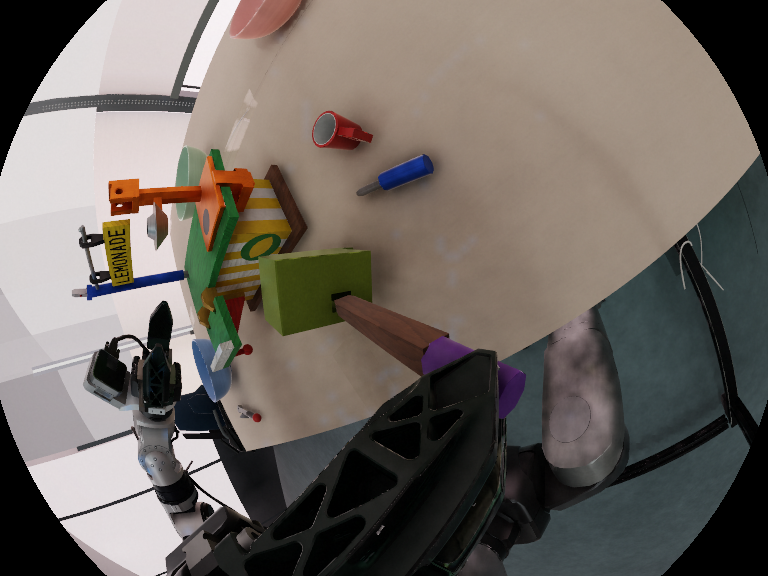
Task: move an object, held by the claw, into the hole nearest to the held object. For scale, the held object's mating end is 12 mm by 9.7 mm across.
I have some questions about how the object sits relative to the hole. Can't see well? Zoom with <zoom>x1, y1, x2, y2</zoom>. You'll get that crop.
<zoom>290, 250, 420, 380</zoom>
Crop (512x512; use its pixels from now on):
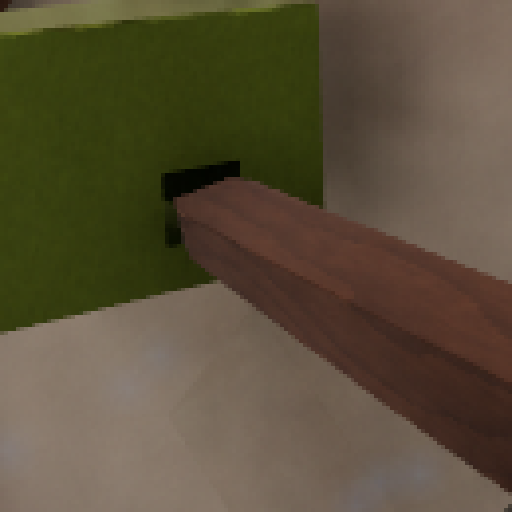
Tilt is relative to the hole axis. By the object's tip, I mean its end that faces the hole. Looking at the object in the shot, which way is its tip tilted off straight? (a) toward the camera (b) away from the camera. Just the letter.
b
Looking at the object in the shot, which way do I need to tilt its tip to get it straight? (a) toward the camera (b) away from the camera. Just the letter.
a
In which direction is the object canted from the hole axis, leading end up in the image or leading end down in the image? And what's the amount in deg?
5 degrees up
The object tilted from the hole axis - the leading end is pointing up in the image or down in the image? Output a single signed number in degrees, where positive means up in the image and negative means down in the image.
5
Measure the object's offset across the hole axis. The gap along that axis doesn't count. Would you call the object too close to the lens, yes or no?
Yes
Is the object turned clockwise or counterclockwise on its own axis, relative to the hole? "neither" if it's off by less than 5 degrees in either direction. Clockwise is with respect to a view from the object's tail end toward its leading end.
Counterclockwise
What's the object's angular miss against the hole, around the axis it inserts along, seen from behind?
12 degrees counterclockwise
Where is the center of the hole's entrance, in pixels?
(203, 203)
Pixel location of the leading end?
(206, 209)
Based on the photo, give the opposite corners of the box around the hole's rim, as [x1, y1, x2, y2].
[161, 160, 243, 247]
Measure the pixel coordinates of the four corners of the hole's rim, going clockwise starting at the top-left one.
(161, 174), (239, 160), (243, 230), (167, 247)
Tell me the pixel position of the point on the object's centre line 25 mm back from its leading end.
(295, 261)
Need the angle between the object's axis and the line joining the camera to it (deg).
29
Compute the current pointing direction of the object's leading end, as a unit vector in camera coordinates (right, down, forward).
[-0.55, -0.20, 0.81]
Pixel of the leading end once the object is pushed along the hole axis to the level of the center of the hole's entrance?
(171, 196)
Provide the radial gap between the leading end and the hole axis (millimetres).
5.8
